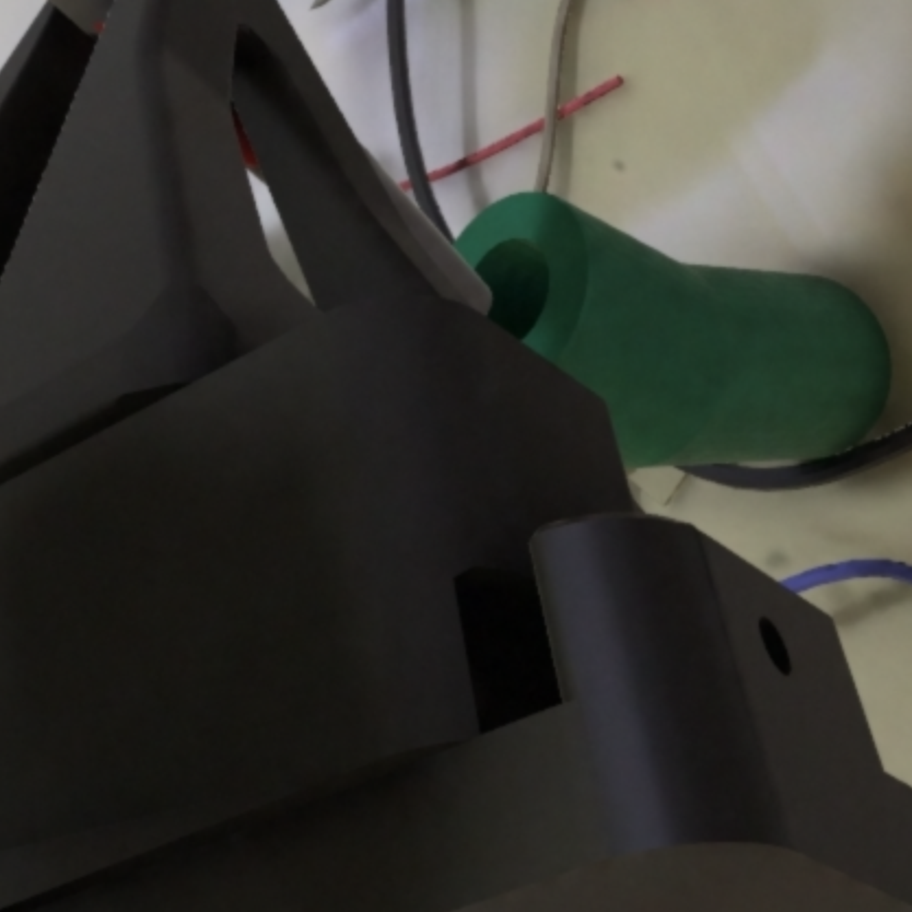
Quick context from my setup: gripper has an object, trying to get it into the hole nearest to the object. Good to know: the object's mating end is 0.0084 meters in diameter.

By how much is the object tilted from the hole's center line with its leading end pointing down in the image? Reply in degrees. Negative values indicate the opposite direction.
13
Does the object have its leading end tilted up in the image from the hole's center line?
no
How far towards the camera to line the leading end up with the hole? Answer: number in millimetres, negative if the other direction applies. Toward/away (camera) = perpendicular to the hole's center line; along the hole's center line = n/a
-4.3
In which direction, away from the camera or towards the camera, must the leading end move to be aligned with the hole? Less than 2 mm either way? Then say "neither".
away
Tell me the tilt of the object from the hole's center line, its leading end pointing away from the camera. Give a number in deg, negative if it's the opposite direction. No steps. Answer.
2
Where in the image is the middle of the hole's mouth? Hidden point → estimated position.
[504, 294]
